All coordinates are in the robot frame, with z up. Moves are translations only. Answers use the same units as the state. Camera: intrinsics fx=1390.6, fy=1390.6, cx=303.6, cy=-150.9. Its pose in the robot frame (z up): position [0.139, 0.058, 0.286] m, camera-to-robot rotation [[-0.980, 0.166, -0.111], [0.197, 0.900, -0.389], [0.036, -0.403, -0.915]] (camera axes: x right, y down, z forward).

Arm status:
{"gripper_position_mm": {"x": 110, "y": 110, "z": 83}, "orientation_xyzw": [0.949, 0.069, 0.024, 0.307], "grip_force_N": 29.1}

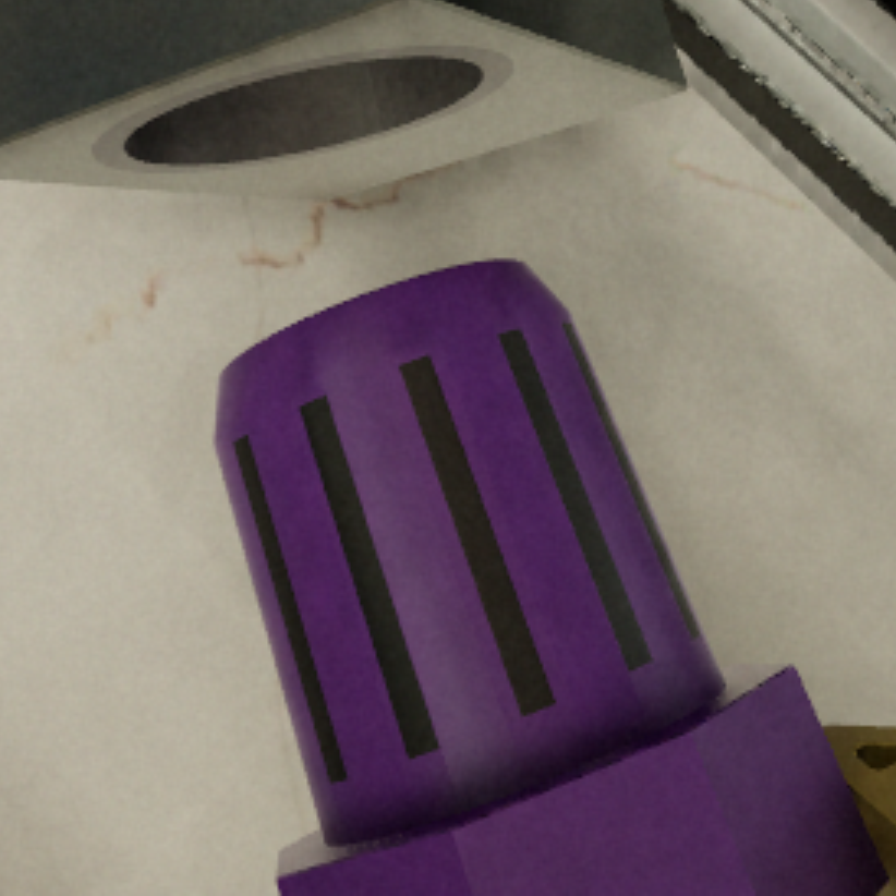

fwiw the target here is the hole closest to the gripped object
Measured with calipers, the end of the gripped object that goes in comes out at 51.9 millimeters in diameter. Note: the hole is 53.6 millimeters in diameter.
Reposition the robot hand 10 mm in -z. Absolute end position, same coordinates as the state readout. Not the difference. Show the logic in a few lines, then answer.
Now at {"x": 110, "y": 110, "z": 83}
Move by {"x": 0, "y": 0, "z": -10}
x: 110 + 0 = 110
y: 110 + 0 = 110
z: 83 - 10 = 73
So: {"x": 110, "y": 110, "z": 73}
